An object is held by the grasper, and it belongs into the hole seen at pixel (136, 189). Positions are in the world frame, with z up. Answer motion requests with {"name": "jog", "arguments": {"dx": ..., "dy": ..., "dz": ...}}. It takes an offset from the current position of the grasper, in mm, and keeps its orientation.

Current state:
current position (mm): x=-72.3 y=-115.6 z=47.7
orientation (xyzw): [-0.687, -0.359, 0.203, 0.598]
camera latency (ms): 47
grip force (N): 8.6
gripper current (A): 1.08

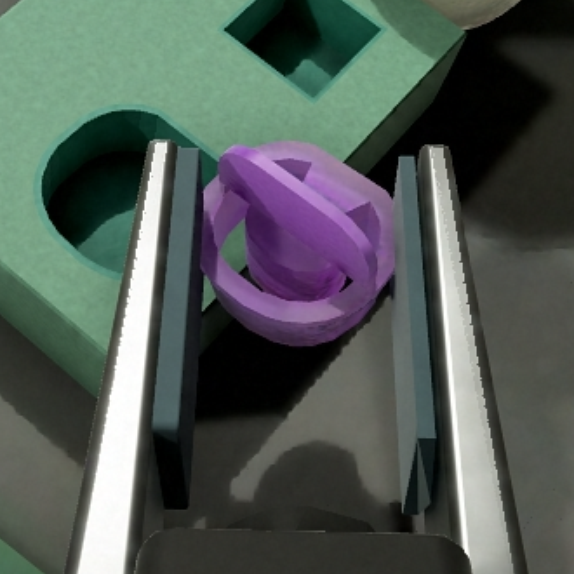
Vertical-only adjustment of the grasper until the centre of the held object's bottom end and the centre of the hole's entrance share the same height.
{"name": "jog", "arguments": {"dx": 0.0, "dy": 0.0, "dz": -11.8}}
